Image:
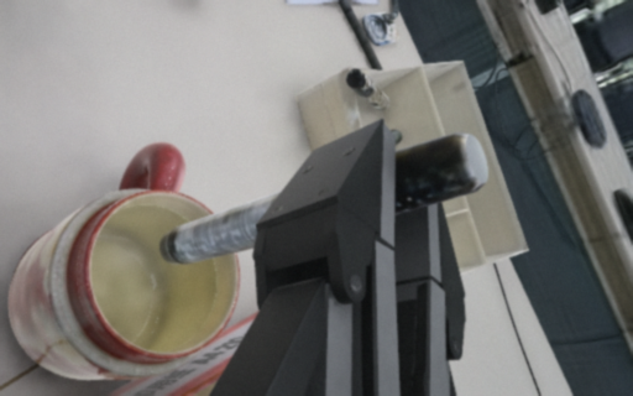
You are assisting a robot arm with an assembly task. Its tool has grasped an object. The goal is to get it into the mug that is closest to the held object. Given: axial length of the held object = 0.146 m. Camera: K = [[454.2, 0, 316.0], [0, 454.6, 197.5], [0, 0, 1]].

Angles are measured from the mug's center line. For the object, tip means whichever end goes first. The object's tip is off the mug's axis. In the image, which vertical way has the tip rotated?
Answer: Up

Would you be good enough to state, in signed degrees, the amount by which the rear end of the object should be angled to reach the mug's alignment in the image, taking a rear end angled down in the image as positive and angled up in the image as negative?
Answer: -3.9°

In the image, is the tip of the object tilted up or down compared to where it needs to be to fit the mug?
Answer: up

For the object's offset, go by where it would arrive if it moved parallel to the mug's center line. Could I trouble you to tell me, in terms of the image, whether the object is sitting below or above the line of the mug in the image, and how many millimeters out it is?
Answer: Above, 9.3 mm

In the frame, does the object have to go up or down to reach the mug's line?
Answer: It has to go down in the frame.
